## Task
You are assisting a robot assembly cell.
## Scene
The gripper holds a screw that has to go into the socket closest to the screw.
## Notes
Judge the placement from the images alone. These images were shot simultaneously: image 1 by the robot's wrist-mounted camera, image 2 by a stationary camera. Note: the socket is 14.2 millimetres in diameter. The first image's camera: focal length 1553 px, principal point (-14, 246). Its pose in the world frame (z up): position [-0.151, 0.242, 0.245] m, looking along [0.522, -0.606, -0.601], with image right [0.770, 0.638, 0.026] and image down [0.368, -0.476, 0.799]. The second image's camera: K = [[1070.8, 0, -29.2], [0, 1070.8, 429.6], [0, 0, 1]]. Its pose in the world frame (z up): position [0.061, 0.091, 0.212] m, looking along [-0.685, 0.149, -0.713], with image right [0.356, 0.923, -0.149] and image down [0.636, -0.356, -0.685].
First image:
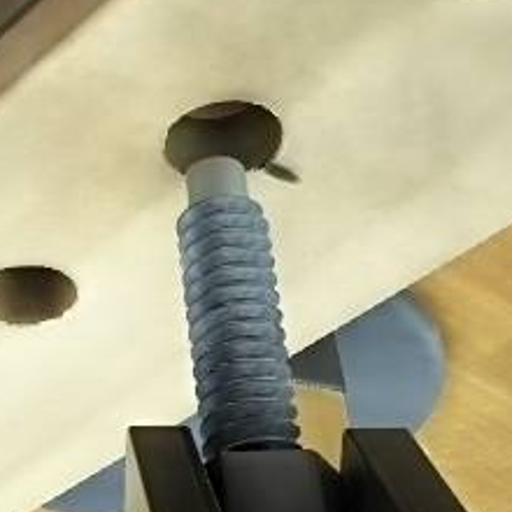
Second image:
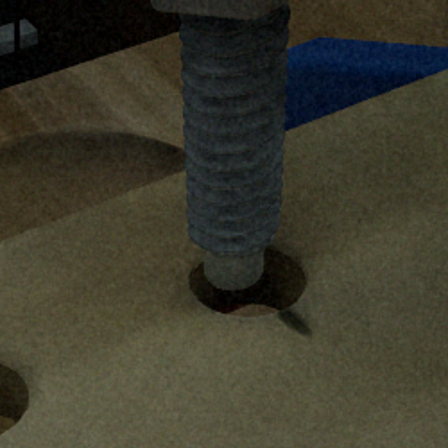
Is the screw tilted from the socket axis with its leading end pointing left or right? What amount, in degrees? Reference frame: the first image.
Right, 1 deg
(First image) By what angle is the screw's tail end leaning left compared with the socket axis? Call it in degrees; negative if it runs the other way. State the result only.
1
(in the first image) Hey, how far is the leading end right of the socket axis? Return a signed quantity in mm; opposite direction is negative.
-1.6
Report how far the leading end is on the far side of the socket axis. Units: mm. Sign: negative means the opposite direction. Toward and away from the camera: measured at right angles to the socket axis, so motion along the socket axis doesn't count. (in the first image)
2.1
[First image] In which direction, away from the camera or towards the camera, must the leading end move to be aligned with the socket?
Towards
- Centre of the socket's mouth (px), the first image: (223, 141)
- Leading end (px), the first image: (214, 170)
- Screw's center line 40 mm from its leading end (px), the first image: (255, 473)
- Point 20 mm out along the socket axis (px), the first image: (244, 273)
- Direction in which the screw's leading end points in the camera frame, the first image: [-0.03, -0.85, 0.52]
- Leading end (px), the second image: (233, 272)
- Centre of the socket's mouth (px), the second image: (248, 278)
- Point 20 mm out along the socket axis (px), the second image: (254, 144)
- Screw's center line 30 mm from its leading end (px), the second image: (233, 66)
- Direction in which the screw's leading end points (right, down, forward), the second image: [0.19, 0.61, 0.77]
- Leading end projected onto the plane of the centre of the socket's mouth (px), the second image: (233, 288)
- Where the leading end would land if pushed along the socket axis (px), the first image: (212, 154)
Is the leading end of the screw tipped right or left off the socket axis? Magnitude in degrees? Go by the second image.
Right, 1 deg
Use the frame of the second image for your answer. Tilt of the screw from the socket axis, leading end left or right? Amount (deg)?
Right, 1 deg
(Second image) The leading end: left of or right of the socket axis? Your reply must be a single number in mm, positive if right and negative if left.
-1.8
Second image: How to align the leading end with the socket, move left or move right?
Right
